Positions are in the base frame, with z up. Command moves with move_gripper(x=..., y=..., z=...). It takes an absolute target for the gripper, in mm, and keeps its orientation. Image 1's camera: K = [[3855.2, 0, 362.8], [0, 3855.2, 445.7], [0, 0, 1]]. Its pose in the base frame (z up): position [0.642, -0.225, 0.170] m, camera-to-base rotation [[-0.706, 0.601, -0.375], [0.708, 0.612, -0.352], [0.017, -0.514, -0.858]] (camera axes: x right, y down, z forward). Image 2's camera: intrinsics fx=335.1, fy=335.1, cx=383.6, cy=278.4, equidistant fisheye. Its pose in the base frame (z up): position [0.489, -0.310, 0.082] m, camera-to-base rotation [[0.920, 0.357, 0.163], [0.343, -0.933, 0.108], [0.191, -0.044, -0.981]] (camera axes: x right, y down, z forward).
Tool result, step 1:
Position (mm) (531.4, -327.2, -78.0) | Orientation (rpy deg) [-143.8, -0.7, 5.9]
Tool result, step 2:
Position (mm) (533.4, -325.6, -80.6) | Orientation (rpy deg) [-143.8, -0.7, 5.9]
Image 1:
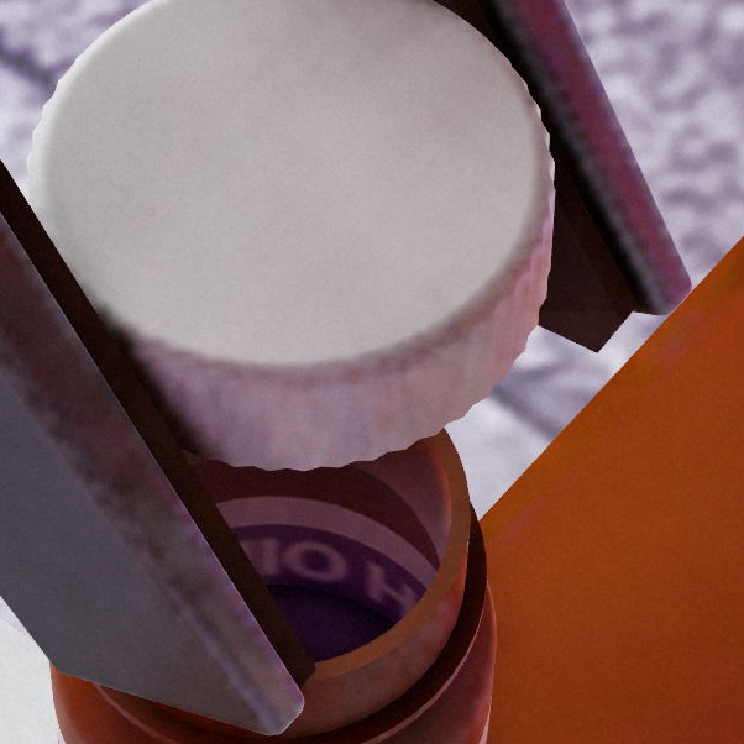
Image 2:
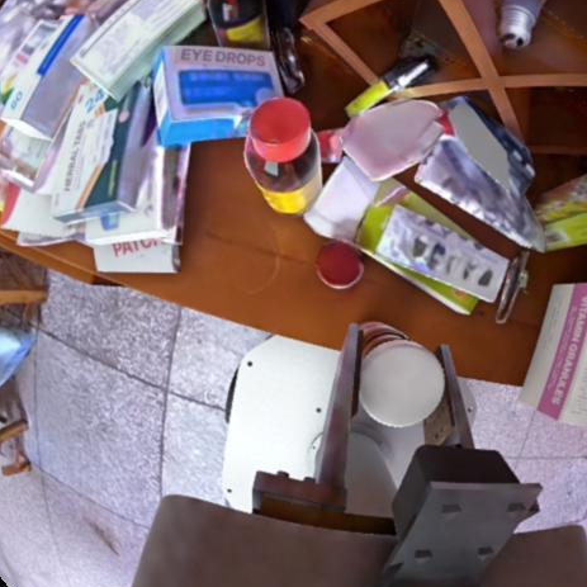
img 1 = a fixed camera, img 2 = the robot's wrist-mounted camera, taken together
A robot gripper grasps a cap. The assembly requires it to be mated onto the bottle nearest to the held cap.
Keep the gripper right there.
move_gripper(x=533.4, y=-325.6, z=-80.6)
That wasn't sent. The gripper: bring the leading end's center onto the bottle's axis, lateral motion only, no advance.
move_gripper(x=536.9, y=-324.3, z=-80.6)
